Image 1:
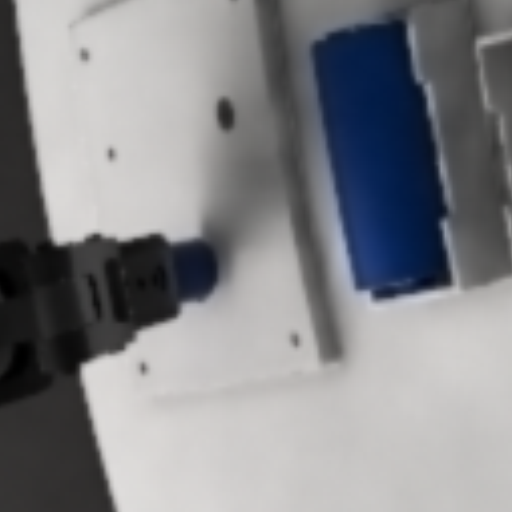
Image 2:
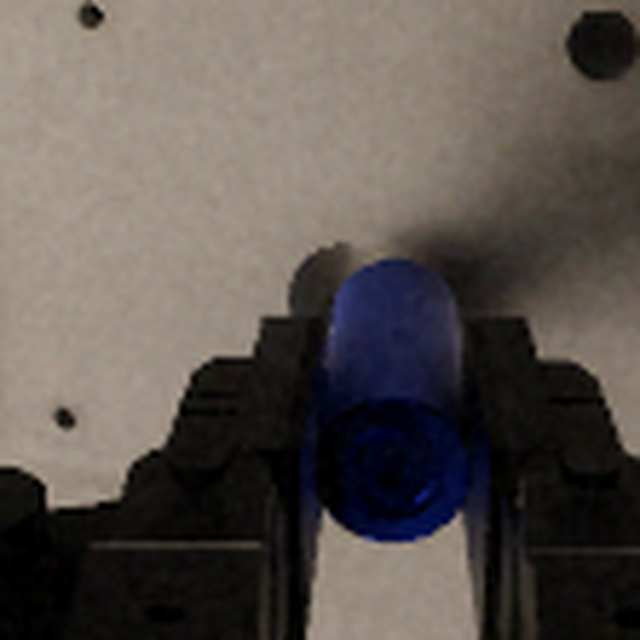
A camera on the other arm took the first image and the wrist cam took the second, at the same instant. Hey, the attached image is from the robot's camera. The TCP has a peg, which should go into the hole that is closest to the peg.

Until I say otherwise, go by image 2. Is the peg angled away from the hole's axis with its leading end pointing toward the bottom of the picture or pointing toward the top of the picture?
Down
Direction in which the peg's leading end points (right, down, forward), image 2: [0.00, -0.24, 0.97]
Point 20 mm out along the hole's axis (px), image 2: (301, 361)
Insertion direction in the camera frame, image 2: [0.26, -0.27, 0.93]
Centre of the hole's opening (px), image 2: (349, 305)
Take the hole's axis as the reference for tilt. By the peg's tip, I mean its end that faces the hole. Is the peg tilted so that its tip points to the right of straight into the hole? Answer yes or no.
no
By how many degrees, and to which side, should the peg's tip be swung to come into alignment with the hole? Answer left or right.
15 degrees, right
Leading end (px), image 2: (395, 316)
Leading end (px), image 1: (199, 268)
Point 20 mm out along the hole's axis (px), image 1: (142, 286)
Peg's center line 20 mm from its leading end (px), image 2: (394, 371)
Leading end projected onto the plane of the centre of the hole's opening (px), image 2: (400, 309)
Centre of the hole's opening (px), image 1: (194, 270)
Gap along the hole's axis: 2.9 mm
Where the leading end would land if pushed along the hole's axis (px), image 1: (206, 266)
